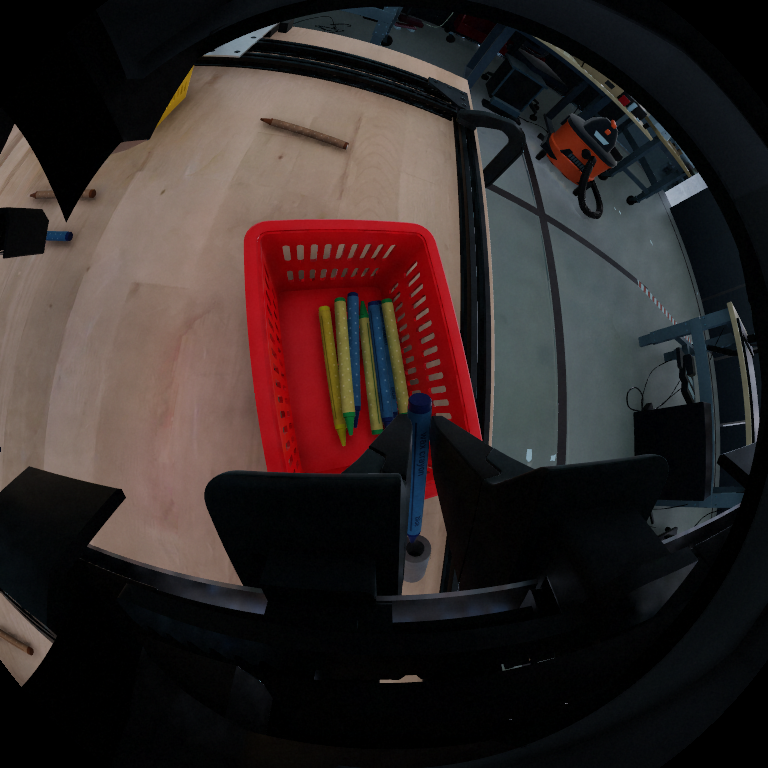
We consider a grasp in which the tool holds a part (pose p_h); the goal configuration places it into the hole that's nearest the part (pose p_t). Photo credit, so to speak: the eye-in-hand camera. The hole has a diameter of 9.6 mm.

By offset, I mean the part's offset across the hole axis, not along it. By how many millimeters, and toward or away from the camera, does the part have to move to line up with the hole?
2.8 mm toward the camera.
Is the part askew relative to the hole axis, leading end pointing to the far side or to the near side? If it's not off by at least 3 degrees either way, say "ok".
near side
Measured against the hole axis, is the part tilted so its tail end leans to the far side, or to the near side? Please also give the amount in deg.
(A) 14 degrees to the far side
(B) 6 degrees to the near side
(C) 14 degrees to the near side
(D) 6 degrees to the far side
D
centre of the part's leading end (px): (412, 541)
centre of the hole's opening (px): (415, 548)
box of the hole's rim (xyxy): [406, 540, 424, 556]
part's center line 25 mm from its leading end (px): (413, 516)
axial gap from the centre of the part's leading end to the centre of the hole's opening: 0.0018 m
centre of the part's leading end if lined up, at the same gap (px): (415, 547)
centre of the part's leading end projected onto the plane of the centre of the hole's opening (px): (411, 543)
